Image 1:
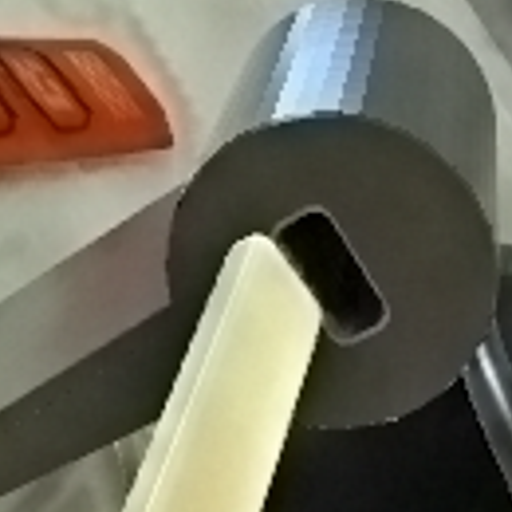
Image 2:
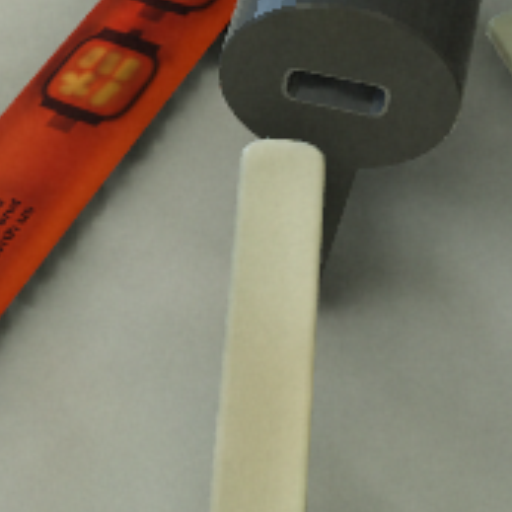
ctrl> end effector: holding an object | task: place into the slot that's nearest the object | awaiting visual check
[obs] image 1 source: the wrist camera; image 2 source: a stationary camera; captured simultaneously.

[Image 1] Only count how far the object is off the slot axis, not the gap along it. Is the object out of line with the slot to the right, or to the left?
left
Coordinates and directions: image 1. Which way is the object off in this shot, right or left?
It's off to the left.
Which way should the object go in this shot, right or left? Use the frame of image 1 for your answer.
It should go right.
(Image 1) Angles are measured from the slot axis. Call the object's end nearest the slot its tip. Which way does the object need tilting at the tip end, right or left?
Left
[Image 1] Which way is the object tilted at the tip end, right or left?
Right
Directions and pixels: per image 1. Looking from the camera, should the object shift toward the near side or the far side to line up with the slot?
Far side
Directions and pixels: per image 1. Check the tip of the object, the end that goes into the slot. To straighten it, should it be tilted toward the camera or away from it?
Away from it
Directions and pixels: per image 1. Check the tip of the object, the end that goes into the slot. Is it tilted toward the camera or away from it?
Toward the camera
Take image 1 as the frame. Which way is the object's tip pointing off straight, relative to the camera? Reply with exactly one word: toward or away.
toward
